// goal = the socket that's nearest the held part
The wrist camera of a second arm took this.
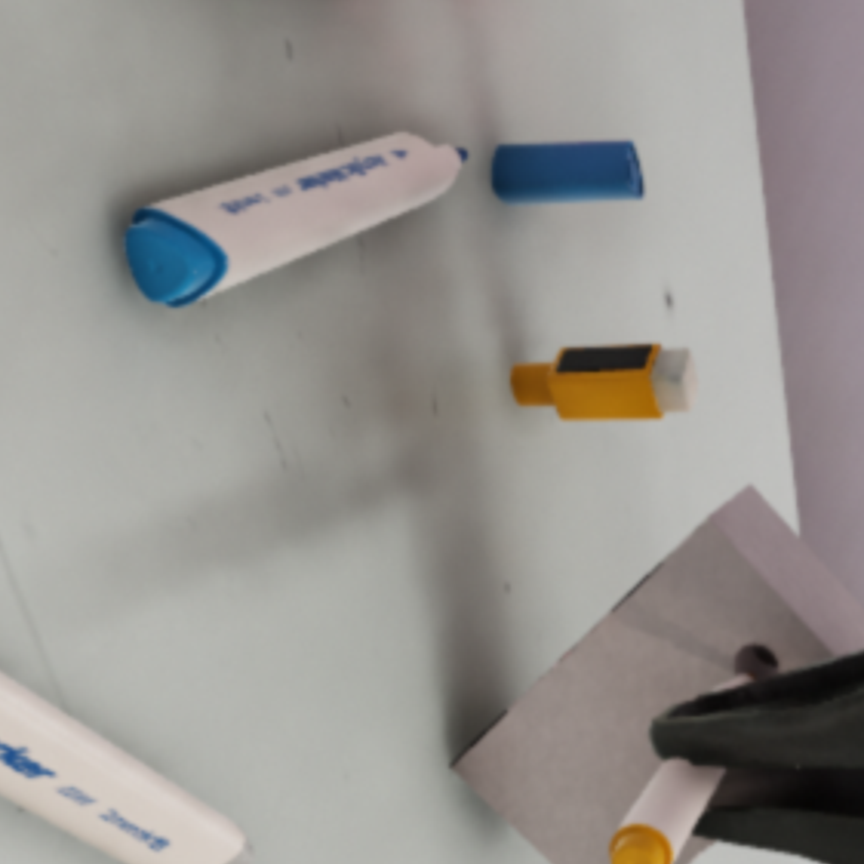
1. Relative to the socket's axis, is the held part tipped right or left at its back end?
Right

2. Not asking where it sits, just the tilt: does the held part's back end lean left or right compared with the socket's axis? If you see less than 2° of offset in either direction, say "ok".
Right

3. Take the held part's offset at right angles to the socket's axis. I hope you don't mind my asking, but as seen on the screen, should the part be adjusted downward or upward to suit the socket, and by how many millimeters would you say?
Upward, 2 mm

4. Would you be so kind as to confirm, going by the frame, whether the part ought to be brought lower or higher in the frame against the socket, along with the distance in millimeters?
Higher, 2 mm
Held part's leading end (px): (750,677)
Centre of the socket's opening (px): (756,666)
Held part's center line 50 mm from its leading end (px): (693,769)
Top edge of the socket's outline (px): (754,644)
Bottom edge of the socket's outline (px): (758,688)
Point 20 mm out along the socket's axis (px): (729,699)
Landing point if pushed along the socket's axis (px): (751,676)
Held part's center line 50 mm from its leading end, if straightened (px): (676,769)
